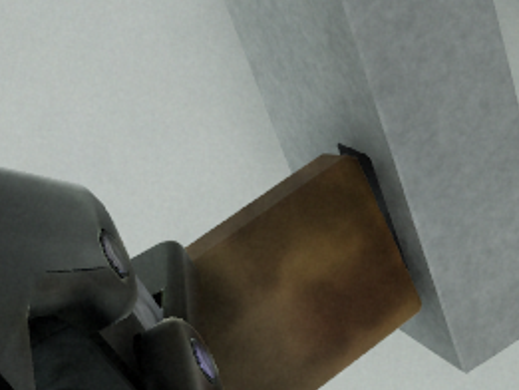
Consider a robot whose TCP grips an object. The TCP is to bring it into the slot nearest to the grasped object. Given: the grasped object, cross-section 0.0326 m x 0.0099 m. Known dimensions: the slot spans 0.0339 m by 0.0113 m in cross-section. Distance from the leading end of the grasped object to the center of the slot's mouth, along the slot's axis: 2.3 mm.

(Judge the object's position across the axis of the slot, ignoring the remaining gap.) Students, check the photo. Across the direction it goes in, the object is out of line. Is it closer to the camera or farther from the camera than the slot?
Closer
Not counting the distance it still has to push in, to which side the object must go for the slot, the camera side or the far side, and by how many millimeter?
To the far side, 4.5 mm.
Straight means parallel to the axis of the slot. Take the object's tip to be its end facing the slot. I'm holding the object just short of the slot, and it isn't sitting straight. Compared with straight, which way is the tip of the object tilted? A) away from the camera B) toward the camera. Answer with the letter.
A
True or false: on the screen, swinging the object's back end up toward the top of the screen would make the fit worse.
False
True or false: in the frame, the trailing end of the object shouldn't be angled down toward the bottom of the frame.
True
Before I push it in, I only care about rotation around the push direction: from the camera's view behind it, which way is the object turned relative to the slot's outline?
Counterclockwise
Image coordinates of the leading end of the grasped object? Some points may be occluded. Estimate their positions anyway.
(377, 229)
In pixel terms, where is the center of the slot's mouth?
(380, 228)
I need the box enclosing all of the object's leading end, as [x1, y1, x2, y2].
[325, 149, 428, 308]
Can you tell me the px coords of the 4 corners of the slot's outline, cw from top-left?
(335, 141), (369, 156), (422, 311), (388, 290)
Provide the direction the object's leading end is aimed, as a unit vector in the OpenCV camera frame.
[0.79, -0.56, 0.24]
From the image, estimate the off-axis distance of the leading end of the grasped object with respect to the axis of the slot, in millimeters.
4.5 mm
